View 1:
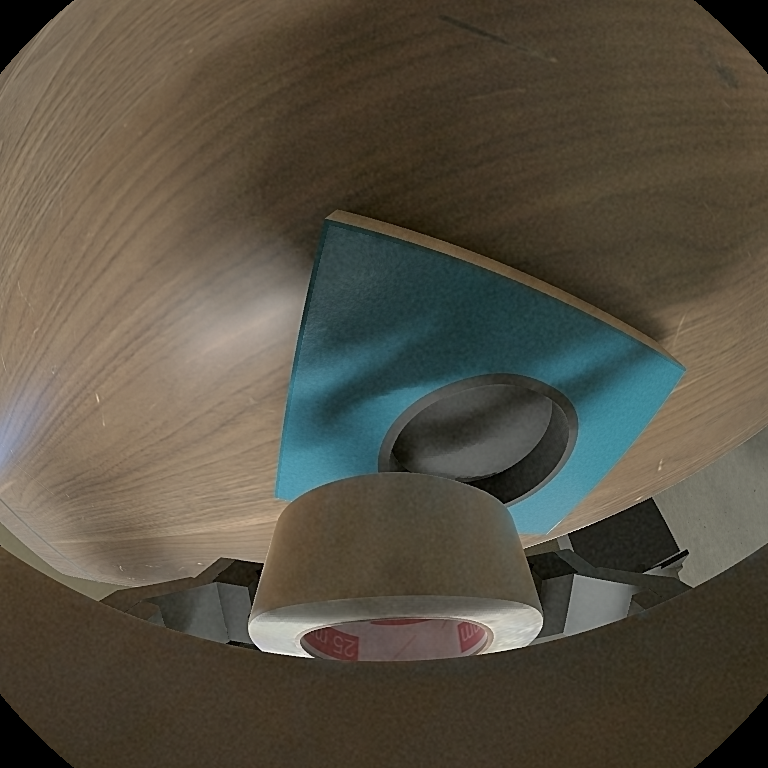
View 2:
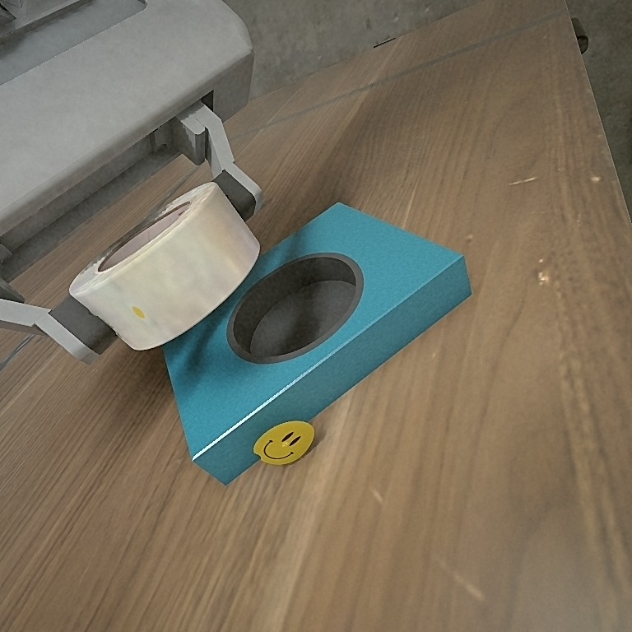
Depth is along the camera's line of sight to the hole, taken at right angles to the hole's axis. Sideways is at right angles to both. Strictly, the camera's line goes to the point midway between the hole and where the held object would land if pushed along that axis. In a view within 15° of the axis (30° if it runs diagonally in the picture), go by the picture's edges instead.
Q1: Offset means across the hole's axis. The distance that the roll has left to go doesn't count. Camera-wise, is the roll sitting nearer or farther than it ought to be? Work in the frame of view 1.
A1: nearer

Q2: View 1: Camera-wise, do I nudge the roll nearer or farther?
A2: farther

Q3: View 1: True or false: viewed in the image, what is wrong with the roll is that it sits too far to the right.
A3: False

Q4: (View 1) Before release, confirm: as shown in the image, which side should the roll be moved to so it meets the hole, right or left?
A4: Right

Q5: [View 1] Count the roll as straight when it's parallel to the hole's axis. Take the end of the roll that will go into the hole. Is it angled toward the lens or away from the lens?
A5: Away from the lens
